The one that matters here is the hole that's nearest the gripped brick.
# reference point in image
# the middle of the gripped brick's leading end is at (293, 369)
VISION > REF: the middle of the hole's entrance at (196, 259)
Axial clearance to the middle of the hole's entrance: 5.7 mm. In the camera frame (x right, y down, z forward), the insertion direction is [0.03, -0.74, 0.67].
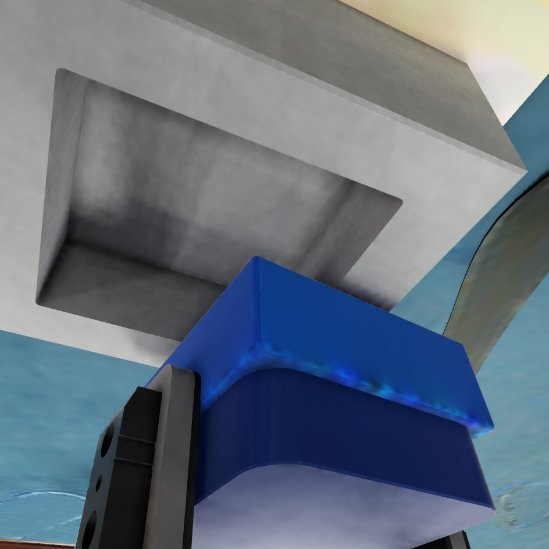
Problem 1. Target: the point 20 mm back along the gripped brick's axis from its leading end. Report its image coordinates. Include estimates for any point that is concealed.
(299, 439)

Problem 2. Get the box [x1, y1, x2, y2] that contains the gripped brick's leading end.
[136, 251, 464, 439]

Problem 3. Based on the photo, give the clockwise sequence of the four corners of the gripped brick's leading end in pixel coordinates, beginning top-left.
(254, 251), (464, 342), (316, 439), (136, 393)

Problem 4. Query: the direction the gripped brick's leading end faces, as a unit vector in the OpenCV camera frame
[-0.04, -0.73, 0.68]

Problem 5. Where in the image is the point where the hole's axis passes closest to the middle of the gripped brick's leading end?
(192, 278)

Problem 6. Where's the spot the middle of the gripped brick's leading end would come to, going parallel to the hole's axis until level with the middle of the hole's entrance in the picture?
(293, 351)

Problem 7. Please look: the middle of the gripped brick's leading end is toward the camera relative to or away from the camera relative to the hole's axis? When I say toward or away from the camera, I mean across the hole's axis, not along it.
Away

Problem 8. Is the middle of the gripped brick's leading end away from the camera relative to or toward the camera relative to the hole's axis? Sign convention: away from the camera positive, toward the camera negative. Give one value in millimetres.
33.5

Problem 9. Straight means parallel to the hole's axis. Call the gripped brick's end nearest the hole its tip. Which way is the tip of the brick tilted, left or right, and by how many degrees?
Left, 4 degrees

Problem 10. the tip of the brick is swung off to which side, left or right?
left

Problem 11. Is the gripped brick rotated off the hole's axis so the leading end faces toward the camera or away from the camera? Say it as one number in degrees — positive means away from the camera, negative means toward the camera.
1

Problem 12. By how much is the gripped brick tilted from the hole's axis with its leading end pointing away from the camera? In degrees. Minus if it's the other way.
1

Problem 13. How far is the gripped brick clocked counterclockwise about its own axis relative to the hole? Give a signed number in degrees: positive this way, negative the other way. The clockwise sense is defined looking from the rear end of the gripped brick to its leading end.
-10

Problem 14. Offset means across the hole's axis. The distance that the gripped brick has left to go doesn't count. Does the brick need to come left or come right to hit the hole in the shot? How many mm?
Left, 25.7 mm
